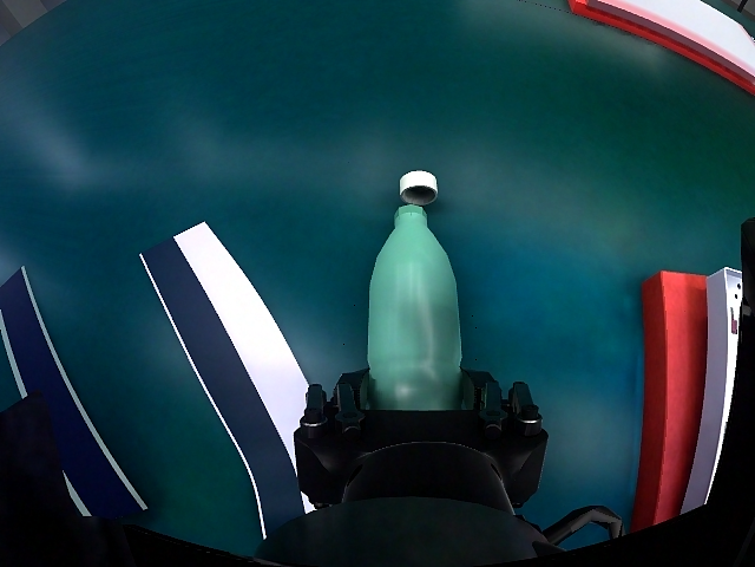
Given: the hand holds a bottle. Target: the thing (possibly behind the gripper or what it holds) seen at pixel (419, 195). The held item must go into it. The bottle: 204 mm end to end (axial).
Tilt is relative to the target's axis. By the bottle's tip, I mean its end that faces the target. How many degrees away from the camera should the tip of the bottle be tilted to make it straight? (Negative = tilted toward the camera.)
-9°
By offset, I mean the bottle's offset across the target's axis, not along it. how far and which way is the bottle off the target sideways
7.6 mm left
